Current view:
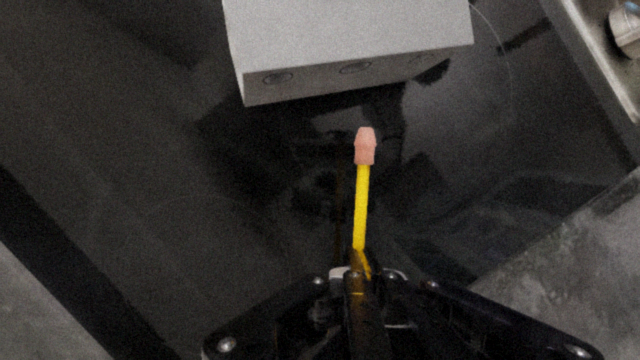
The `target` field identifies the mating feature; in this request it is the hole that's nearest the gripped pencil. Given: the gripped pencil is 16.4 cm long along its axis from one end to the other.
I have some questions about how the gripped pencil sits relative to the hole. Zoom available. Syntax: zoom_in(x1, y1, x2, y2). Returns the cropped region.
zoom_in(260, 50, 450, 240)
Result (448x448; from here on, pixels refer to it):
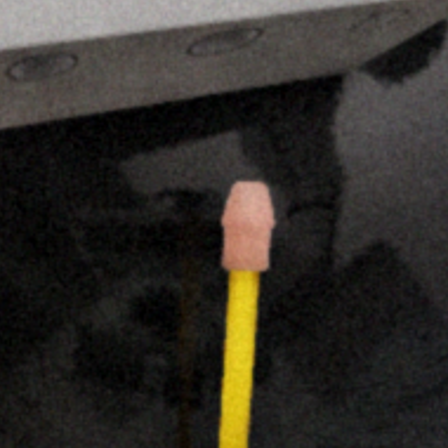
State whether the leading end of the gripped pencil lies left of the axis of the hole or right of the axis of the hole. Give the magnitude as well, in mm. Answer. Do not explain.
left, 0.5 mm
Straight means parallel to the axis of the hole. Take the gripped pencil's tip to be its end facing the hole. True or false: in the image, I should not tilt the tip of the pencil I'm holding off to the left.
False
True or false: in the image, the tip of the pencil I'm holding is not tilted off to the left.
True
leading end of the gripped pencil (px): (250, 182)
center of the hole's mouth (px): (224, 42)
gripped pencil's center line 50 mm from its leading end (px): (238, 370)
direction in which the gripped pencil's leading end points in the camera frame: [0.04, -0.99, -0.16]
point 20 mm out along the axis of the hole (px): (240, 122)
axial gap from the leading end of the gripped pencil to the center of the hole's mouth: 35.3 mm
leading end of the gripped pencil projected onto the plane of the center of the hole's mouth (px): (222, 42)
